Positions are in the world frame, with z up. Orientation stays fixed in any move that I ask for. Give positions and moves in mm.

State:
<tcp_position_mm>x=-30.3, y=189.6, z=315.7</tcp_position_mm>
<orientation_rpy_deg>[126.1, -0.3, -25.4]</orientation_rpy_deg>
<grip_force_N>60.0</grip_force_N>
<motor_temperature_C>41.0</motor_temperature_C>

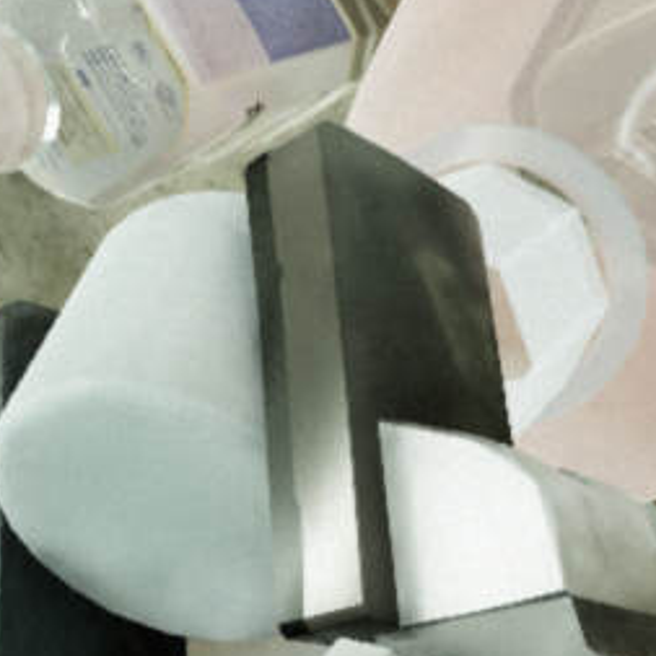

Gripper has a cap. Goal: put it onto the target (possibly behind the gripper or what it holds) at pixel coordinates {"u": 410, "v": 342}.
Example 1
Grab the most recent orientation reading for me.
[126.1, -0.3, -25.4]
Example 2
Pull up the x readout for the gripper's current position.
-30.3 mm
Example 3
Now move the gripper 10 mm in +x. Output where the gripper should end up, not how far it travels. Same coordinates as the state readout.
x=-20.3, y=189.6, z=315.7
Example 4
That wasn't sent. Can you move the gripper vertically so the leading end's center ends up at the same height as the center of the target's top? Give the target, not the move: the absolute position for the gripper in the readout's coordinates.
x=-30.3, y=189.6, z=304.1
